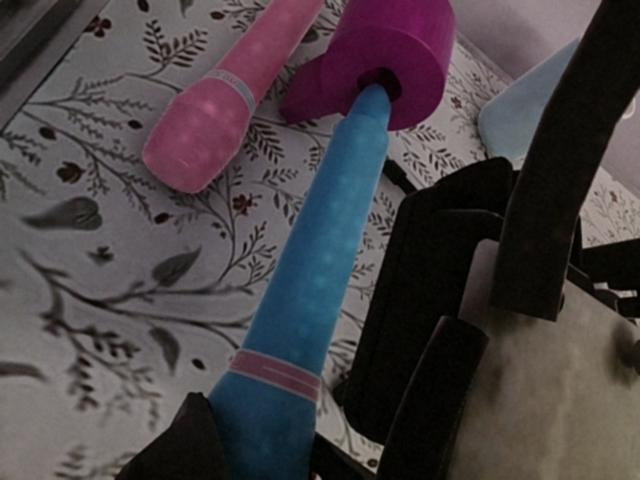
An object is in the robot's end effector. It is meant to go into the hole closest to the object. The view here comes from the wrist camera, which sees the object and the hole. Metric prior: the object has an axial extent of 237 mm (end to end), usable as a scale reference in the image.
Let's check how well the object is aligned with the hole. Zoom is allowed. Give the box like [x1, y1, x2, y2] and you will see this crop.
[310, 50, 480, 220]
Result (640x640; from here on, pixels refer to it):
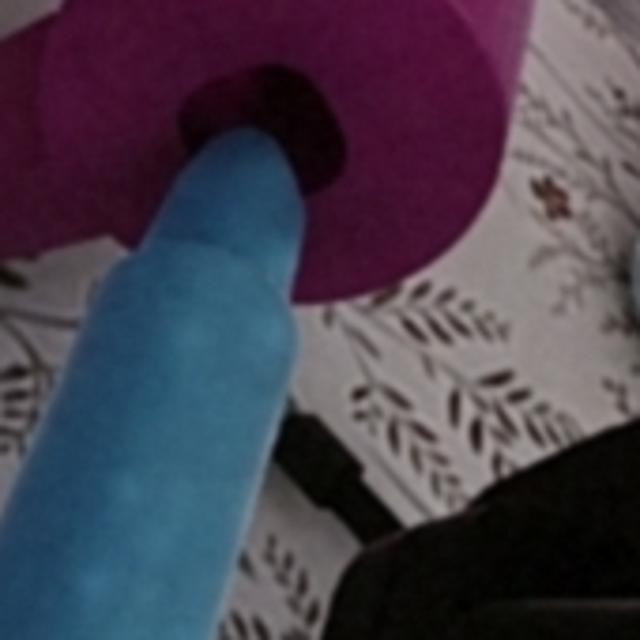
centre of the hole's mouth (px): [261, 139]
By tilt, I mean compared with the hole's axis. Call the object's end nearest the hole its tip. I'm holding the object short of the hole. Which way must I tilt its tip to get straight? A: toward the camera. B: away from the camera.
A
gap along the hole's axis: 4.5 mm
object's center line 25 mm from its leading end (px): [212, 277]
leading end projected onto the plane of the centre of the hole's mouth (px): [256, 153]
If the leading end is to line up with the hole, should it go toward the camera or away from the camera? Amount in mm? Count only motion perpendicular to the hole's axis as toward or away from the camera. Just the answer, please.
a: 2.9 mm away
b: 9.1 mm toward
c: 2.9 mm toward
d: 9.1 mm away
c
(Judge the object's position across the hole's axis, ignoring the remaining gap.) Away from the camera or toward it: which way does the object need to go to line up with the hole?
toward
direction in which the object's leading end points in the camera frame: [0.31, -0.84, 0.45]
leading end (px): [250, 172]
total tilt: 4 deg
